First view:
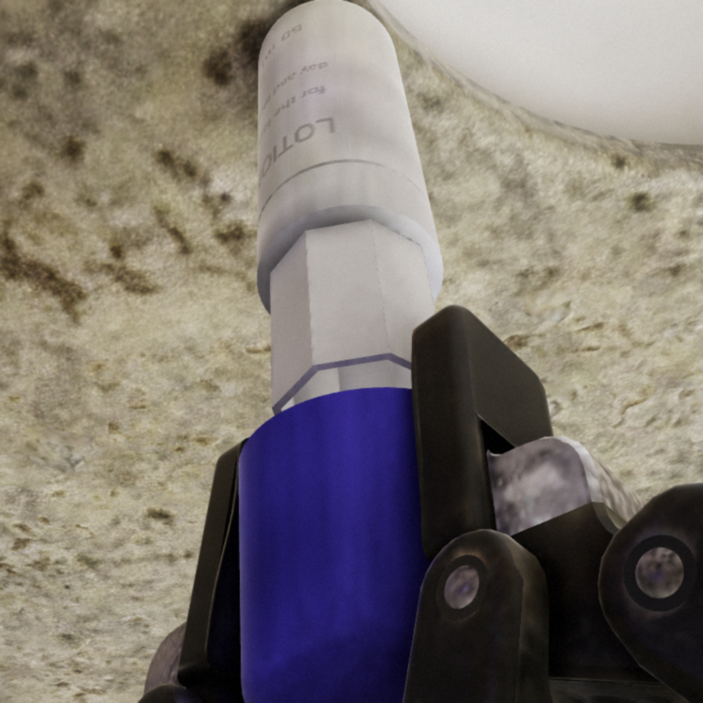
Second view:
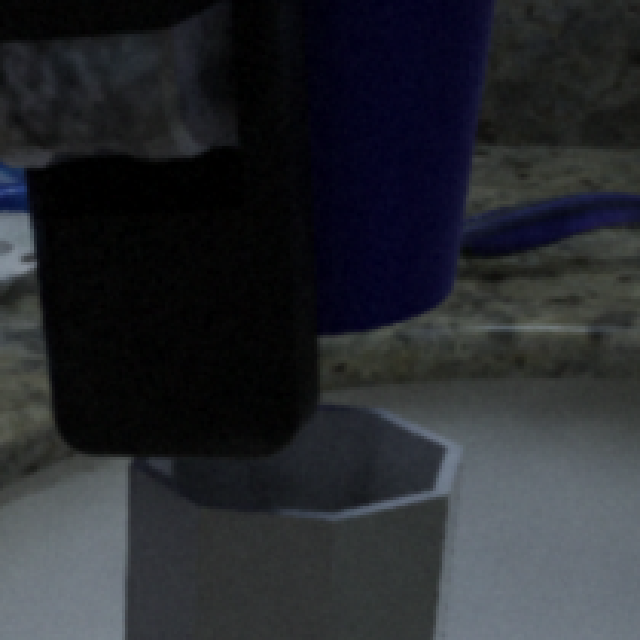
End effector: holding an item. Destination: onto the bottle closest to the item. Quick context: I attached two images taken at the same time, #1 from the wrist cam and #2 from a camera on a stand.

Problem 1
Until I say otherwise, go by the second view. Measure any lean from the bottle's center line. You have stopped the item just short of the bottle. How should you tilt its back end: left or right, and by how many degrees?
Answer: Left, 3°
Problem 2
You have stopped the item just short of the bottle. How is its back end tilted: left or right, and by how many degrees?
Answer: Right, 3°
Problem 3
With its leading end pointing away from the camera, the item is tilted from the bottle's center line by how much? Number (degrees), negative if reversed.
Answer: 4
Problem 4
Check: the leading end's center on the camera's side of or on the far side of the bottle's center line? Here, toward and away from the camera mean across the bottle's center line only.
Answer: far side
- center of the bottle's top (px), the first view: (365, 417)
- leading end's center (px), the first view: (366, 463)
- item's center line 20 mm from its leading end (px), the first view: (381, 598)
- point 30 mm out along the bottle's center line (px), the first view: (384, 586)
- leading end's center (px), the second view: (251, 264)
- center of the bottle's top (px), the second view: (298, 454)
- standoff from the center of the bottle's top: 15.6 mm
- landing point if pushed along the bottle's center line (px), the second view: (243, 425)
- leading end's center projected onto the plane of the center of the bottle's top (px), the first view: (358, 381)
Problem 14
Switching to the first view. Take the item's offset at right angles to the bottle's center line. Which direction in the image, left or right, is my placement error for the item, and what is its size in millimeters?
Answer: Left, 0.6 mm
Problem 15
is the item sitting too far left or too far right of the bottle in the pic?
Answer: too far left
